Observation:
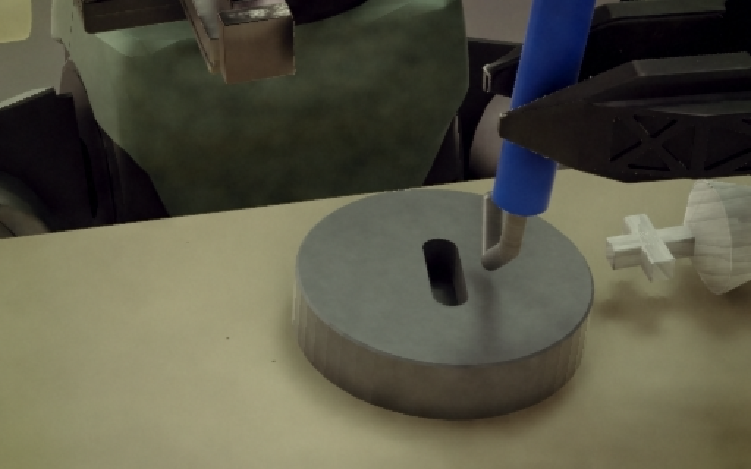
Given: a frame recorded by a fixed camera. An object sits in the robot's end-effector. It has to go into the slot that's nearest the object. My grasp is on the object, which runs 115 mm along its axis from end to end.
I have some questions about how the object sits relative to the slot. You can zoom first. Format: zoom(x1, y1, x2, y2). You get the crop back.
zoom(230, 0, 680, 450)
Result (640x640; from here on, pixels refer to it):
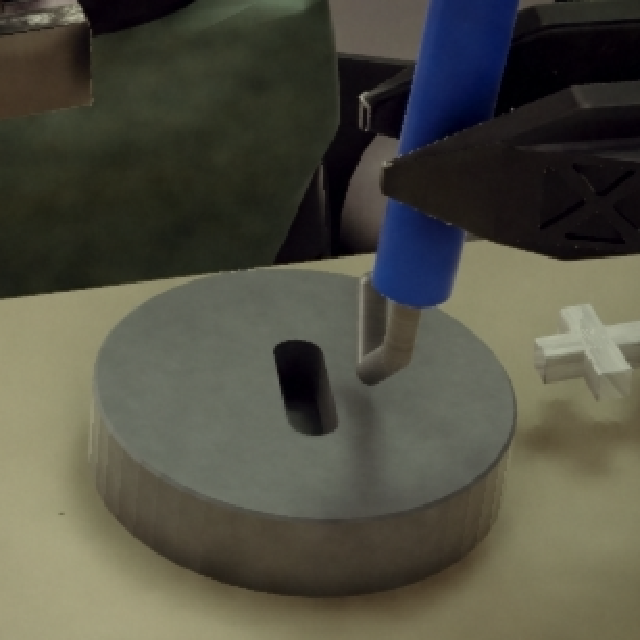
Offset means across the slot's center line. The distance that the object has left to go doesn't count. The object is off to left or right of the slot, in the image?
Right
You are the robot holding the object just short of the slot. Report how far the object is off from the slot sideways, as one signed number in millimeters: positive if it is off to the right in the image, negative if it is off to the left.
+10.3 mm
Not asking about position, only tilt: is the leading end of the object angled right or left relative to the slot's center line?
left
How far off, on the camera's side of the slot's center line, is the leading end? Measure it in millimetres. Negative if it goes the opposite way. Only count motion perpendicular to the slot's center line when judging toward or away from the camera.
1.0
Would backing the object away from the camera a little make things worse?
No
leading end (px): (368, 382)
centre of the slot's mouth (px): (305, 386)
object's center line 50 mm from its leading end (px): (422, 129)
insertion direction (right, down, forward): [-0.07, 0.81, 0.58]
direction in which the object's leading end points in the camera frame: [-0.14, 0.80, 0.58]
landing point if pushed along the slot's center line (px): (366, 397)
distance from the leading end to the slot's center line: 10.3 mm
